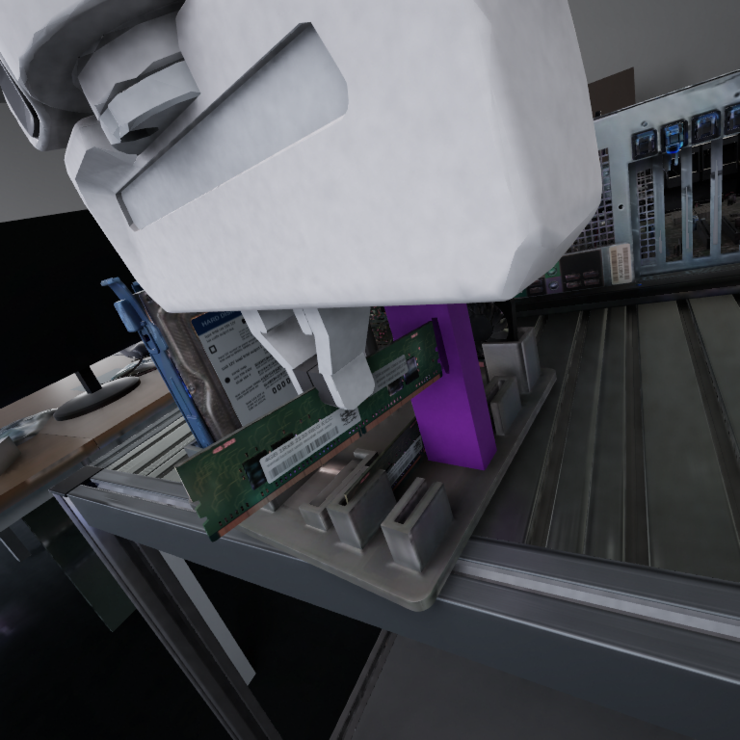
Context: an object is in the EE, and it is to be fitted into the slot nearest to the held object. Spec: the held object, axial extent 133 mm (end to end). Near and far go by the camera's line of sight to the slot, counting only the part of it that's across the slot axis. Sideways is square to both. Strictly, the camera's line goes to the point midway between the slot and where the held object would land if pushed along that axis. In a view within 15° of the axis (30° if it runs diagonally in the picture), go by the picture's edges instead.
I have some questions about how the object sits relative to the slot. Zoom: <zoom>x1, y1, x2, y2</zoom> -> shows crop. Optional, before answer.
<zoom>290, 290, 520, 520</zoom>
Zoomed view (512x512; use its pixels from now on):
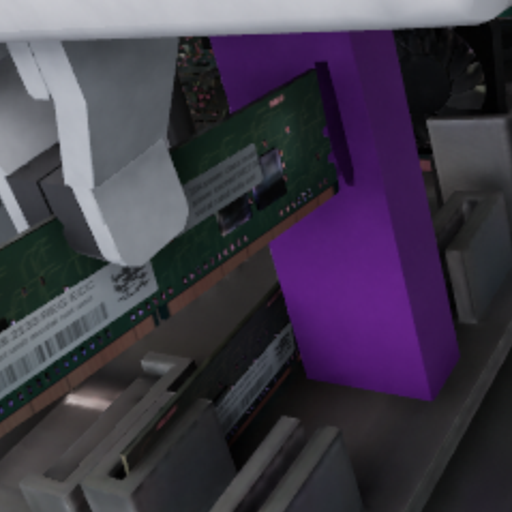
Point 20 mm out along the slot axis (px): [293, 163]
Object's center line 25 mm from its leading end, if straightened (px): [272, 181]
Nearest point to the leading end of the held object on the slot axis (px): [326, 132]
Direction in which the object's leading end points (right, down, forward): [0.68, -0.41, 0.60]
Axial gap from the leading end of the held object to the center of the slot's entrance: 4.1 mm
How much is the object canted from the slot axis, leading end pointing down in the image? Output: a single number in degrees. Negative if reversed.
7.1
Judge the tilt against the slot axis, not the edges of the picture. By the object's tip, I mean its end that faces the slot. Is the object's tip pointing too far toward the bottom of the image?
Yes
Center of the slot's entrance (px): [334, 125]
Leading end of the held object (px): [325, 131]
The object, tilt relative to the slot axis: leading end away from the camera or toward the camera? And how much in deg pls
Toward, 4.6 degrees
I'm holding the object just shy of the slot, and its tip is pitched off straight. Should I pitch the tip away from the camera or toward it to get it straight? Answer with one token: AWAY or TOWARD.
AWAY
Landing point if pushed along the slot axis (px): [333, 123]
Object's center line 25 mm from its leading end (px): [258, 175]
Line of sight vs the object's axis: 43.6 degrees
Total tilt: 8.5 degrees
